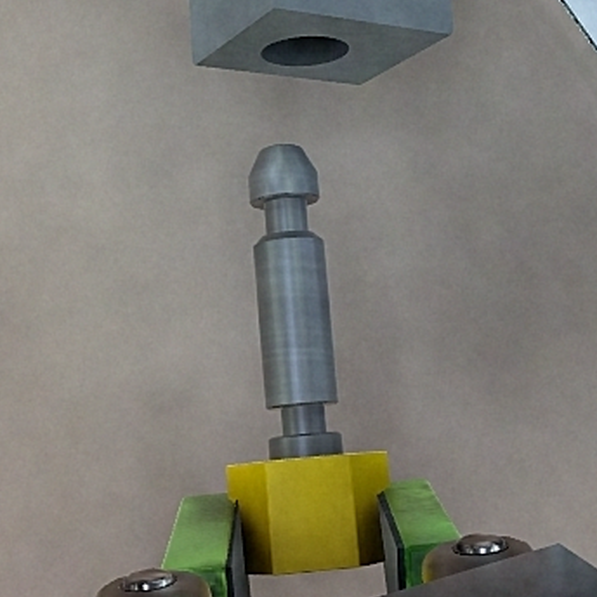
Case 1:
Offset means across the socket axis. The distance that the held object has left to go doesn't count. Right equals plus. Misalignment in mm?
-4.4 mm
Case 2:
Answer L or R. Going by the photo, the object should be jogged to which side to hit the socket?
R
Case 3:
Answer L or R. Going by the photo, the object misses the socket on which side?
L
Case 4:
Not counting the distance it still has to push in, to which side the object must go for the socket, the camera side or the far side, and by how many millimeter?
To the camera side, 2.8 mm.
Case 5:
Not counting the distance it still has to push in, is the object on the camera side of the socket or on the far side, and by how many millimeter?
On the far side, 2.8 mm.
